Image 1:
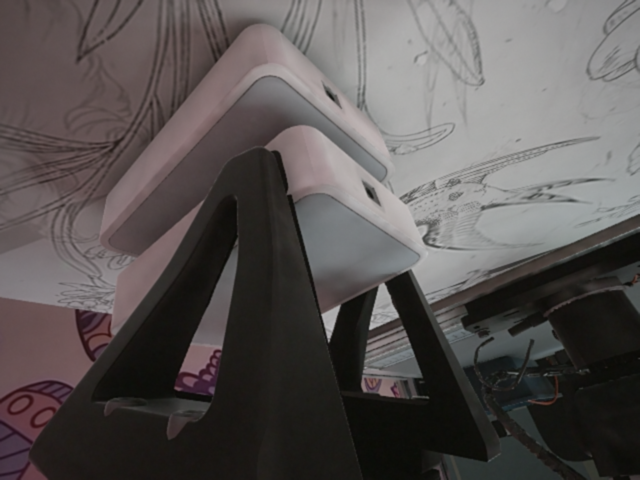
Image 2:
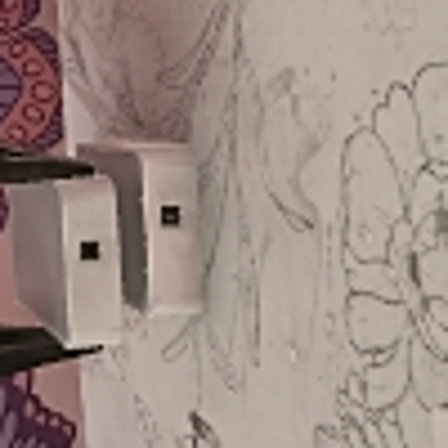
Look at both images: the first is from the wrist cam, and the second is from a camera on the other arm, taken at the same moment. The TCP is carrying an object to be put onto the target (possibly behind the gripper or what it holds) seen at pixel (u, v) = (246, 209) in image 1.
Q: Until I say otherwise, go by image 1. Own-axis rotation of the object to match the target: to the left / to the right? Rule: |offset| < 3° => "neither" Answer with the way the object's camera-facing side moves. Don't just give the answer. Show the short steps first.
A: Across its leading end, its midline runs from [187, 296] to [368, 170]
Matched to the target, that would run from [191, 296] to [365, 168]
So it's rolled about 2° to the right
=> neither

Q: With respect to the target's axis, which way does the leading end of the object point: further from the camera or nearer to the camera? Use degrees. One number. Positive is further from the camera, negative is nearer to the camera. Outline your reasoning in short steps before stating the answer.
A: If it were straight, the object would be seen about 57° from end-on
It's seen about 57° from end-on
Its tail end leans 57 - 57 = 0°
=> 0

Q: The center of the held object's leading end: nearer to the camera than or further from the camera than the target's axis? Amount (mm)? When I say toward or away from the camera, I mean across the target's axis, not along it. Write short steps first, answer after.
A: Image 1: leading end at [263, 243], target at [246, 209]
Image 2: leading end at [85, 244], target at [108, 221]
Let g be the gap along the axis, d the offset away from image 1's camera, and s the offset to the right in image 1
s ≈ 4.6 mm
In image 1 it looks 13.4 mm out along the axis: 0.78 g + 0.63 d - 0.01 s = 13.4
In image 2 it looks 9.7 mm across the axis (down is positive): 0.61 d + 0.79 s = 9.7
Solving: g = 9.2 mm, d = 9.9 mm
=> 9.9 mm further

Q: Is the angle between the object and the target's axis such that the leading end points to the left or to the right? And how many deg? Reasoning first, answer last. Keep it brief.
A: Leading end at [263, 243]
10 mm back along its center line: [266, 266]
If it were straight, that would be at [266, 266]
The difference has a component of 0.5 px to the right
At about 2.74 px/mm, that's 0.5 / 2.74 = 0.2 mm
Its tail end leans asin(0.2 / 10) = 1° that way, so its leading end points to the left
=> 1° left
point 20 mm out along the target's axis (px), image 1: [251, 255]
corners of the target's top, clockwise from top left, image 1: [268, 48], [404, 172], [236, 285], [89, 246]
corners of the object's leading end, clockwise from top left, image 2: [51, 161], [117, 178], [128, 347], [60, 299]
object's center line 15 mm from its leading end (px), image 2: [51, 247]
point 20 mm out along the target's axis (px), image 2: [62, 223]
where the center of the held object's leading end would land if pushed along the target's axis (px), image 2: [107, 243]
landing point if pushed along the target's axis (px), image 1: [260, 224]

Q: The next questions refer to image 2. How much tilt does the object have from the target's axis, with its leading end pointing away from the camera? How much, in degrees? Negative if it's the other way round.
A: +1

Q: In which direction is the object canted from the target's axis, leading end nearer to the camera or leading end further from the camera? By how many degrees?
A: 1° further

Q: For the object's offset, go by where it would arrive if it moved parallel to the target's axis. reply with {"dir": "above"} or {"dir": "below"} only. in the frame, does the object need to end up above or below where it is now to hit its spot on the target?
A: {"dir": "above"}

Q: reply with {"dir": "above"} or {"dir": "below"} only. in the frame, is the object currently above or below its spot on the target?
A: {"dir": "below"}
